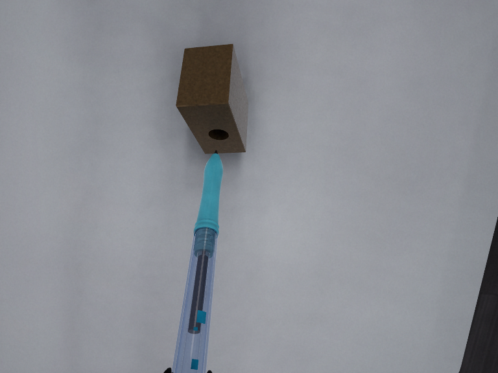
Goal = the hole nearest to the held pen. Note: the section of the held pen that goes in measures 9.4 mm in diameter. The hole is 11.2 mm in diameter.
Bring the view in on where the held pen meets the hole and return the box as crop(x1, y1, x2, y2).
crop(160, 100, 290, 230)
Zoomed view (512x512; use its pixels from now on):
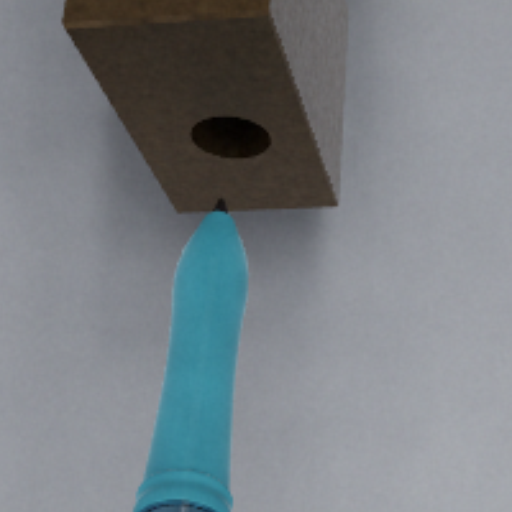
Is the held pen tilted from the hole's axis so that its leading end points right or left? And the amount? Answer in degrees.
Right, 1 deg
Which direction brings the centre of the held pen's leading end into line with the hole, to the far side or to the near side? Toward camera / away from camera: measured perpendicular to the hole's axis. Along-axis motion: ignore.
Far side
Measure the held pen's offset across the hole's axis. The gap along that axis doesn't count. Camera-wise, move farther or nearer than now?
Farther
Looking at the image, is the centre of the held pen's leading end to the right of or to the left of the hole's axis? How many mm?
Left, 0.5 mm
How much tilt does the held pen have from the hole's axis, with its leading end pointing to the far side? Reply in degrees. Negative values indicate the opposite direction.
23
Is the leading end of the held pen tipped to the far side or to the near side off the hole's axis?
Far side
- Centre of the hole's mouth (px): (230, 138)
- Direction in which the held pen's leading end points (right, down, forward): [0.01, -0.71, 0.70]
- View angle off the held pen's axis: 39 deg
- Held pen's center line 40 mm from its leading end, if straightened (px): (195, 483)
